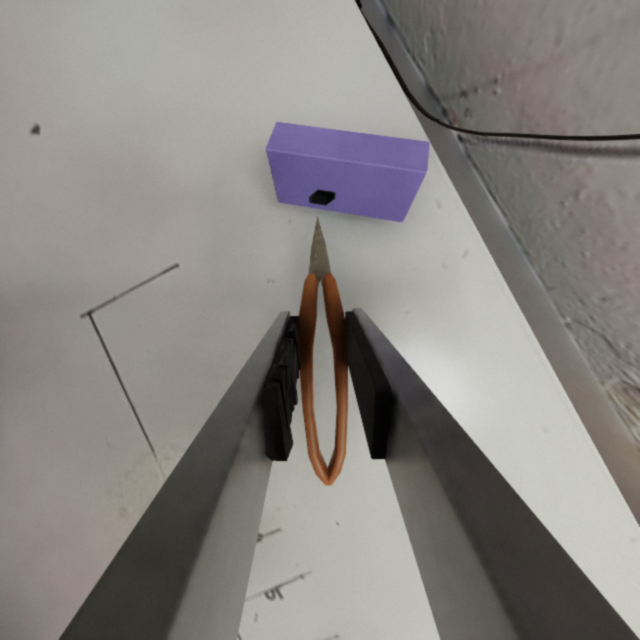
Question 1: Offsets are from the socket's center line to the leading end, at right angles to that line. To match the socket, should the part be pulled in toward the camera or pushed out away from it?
Pushed out
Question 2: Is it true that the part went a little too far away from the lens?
No
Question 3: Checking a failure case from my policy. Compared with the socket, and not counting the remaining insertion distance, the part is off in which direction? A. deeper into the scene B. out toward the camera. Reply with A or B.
B
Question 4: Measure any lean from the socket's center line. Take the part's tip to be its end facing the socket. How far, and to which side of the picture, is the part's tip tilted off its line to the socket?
16.4° to the left
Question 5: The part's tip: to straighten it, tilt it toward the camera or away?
Away, by 7.8°.
